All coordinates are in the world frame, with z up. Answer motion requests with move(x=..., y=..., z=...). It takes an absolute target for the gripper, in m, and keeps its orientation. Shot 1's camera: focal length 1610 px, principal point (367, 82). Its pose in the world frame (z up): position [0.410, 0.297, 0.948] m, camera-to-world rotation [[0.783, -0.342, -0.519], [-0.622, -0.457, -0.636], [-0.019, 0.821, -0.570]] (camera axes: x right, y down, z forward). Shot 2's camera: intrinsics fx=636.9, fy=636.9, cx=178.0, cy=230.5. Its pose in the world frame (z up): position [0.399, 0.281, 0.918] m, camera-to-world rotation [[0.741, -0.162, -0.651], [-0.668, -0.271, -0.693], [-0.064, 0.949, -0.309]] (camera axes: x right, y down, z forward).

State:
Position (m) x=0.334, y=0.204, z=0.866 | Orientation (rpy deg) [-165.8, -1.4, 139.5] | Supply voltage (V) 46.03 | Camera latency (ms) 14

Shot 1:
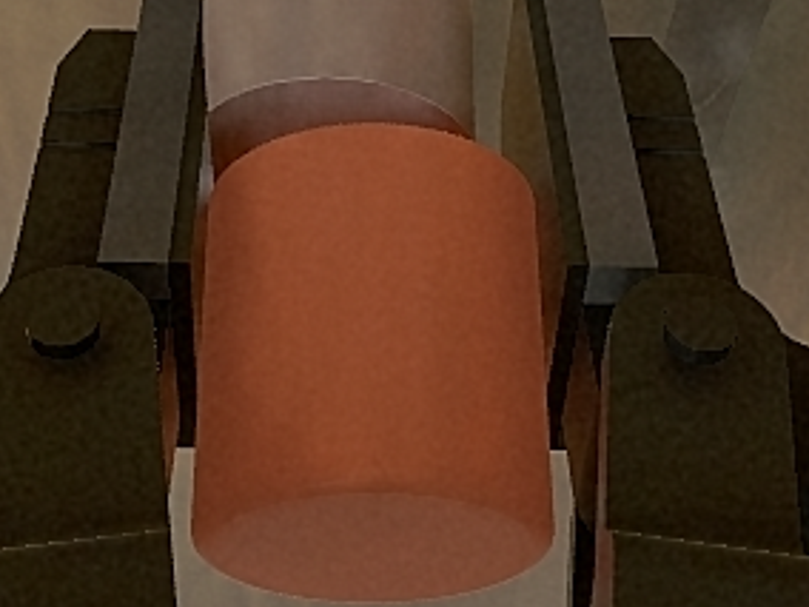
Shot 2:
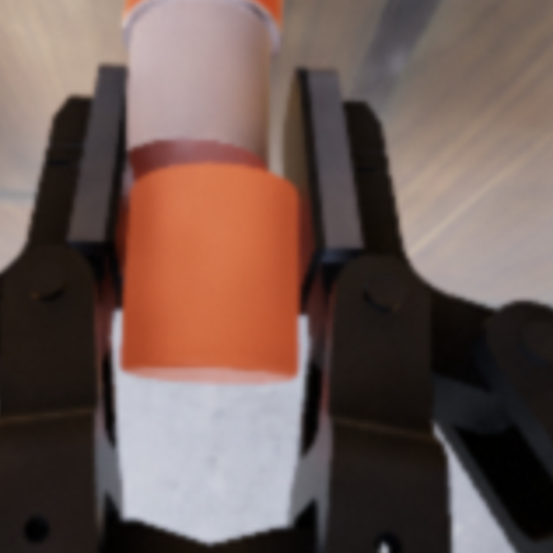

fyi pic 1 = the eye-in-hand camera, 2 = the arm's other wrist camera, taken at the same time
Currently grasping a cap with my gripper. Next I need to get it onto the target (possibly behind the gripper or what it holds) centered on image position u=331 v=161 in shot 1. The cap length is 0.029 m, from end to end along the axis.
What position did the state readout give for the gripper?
x=0.334, y=0.204, z=0.866
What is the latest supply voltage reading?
46.03 V
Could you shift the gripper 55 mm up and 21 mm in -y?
move(x=0.334, y=0.183, z=0.921)
